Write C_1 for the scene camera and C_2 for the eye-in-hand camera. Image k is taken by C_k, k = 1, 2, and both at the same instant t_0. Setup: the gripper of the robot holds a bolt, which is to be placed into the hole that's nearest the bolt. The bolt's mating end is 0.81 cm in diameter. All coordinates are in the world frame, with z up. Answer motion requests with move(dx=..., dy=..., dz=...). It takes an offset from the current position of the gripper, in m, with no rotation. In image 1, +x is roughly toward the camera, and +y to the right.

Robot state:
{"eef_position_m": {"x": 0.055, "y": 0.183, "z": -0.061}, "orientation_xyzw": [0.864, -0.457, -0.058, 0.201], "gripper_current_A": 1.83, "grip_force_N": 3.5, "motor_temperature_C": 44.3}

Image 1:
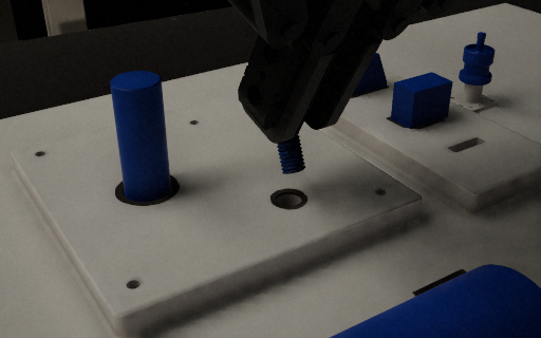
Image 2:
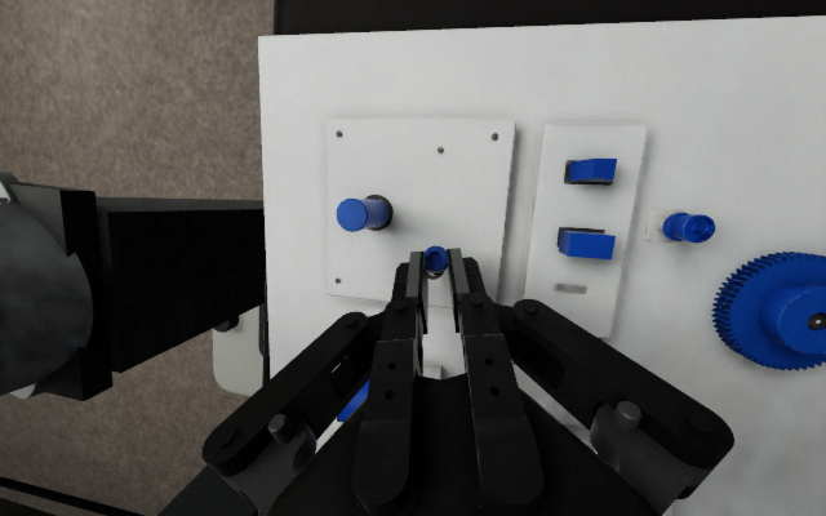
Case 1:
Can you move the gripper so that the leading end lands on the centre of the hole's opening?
move(dx=0.004, dy=-0.002, dz=-0.009)
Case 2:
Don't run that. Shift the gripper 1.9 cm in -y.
move(dx=0.000, dy=-0.019, dz=0.000)
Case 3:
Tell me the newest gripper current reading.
1.83 A
